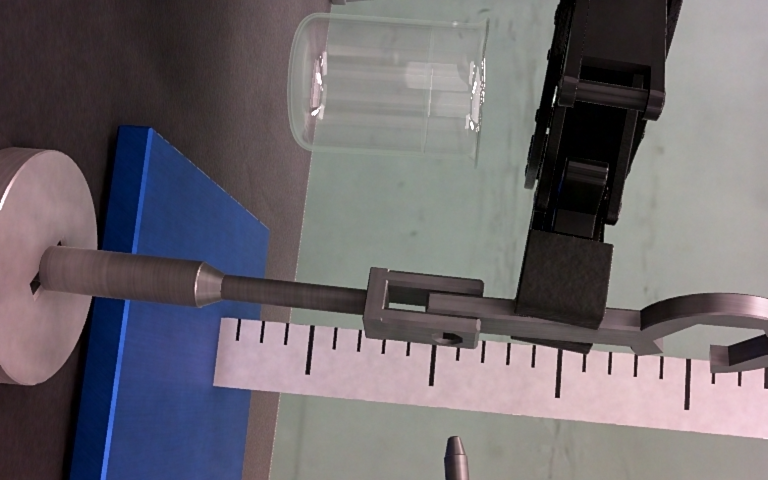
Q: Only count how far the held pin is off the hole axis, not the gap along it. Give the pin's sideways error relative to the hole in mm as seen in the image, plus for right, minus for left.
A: +3.7 mm

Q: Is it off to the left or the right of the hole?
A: right

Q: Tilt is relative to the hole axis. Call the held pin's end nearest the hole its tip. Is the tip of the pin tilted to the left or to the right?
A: The tip is tilted to the left.

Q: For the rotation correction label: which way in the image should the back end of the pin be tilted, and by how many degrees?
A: Left, 10°
